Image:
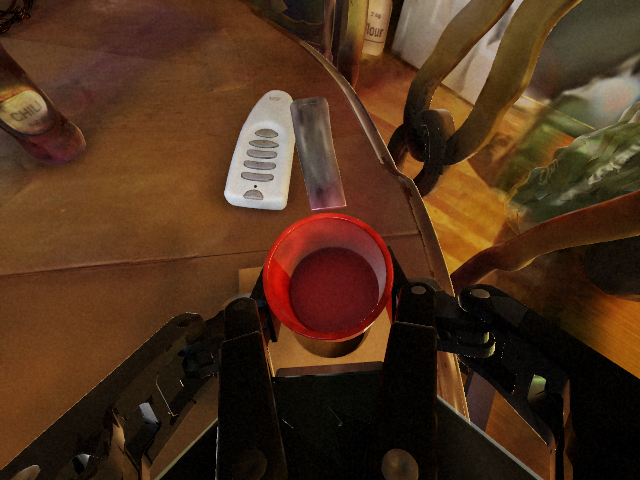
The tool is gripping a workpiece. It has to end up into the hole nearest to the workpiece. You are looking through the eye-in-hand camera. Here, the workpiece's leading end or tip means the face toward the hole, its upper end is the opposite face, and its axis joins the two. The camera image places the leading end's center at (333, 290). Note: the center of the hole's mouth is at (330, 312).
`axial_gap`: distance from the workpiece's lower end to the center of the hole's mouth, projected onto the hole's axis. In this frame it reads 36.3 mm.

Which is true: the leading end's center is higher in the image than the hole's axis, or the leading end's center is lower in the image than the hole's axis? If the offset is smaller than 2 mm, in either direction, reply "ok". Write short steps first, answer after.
Leading end at (333, 290), hole at (330, 312)
Gap along the axis ≈ 36.3 mm
Pushed straight in, it lands at (328, 307)
Its miss has a component of 5.4 px up in the image
Scale that way ≈ 1.62 px/mm
Offset = 5.4 / 1.62 = 3.3 mm
So: higher
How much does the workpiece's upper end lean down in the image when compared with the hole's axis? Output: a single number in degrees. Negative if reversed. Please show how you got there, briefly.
Leading end at (333, 290)
30 mm back along its center line: (327, 274)
If it were straight, that would be at (339, 269)
The difference has a component of 4.5 px down in the image
At about 2.3 px/mm, that's 4.5 / 2.3 = 2.0 mm
Its upper end leans asin(2.0 / 30) = 4° that way, so its leading end points up in the image
So: 4
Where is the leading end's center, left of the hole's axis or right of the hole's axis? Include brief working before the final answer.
Leading end at (333, 290), hole at (330, 312)
Gap along the axis ≈ 36.3 mm
Pushed straight in, it lands at (328, 307)
Its miss has a component of 2.1 px left
Scale that way ≈ 1.6 px/mm
Offset = 2.1 / 1.6 = 1.3 mm
So: left
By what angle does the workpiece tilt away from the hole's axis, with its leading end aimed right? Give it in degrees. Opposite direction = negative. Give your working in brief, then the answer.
Leading end at (333, 290)
30 mm back along its center line: (327, 274)
If it were straight, that would be at (339, 269)
The difference has a component of 12.0 px left
At about 2.43 px/mm, that's 12.0 / 2.43 = 4.9 mm
Its upper end leans asin(4.9 / 30) = 9° that way, so its leading end points right
So: 9
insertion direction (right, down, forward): [-0.04, 0.45, 0.89]
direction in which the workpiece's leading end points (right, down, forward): [0.12, 0.39, 0.91]
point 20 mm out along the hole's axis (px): (333, 304)
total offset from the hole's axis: 3.6 mm
